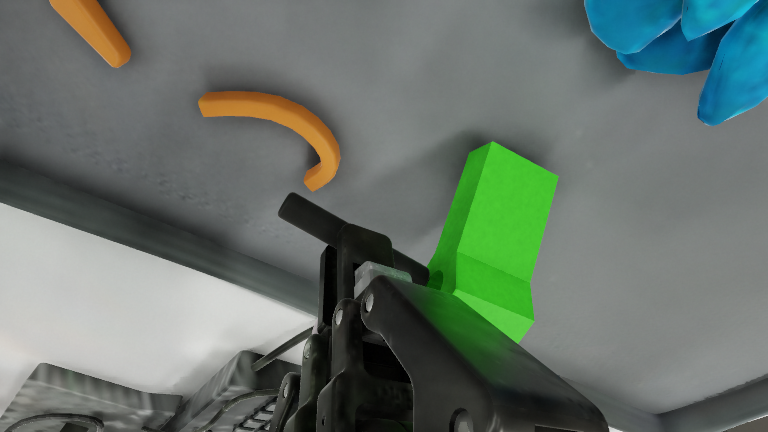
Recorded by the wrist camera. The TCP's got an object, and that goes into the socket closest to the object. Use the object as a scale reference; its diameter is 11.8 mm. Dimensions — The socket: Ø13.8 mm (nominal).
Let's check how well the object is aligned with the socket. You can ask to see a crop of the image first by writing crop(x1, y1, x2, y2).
crop(360, 230, 460, 330)
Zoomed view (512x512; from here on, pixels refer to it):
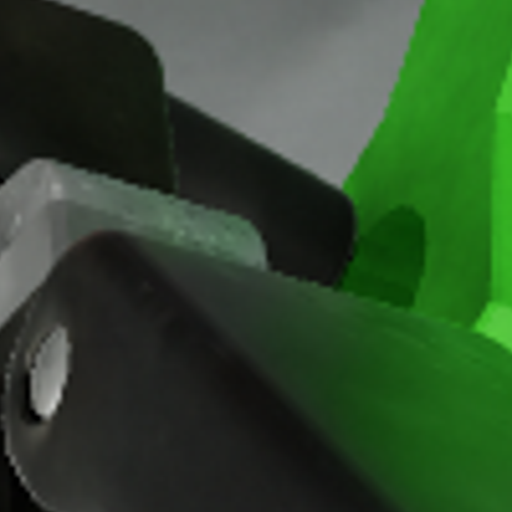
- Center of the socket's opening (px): (379, 285)
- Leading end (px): (326, 262)
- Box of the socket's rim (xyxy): [335, 205, 427, 366]
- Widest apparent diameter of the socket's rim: 173 px
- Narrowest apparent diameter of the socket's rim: 73 px
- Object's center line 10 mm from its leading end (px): (227, 207)
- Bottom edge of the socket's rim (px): (348, 366)
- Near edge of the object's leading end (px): (351, 271)
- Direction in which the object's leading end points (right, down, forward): [0.85, 0.49, 0.20]
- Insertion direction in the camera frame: [0.89, 0.39, 0.25]
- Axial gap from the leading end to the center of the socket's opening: 0.23 cm
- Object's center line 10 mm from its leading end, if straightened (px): (223, 220)
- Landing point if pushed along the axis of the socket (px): (350, 271)
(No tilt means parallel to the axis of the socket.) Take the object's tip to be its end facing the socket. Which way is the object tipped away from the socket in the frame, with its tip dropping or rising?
dropping
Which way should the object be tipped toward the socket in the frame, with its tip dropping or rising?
rising
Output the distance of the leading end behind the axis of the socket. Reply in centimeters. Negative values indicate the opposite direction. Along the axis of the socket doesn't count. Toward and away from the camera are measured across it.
0.65
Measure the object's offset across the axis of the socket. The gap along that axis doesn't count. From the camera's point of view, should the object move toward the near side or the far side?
Toward the near side.
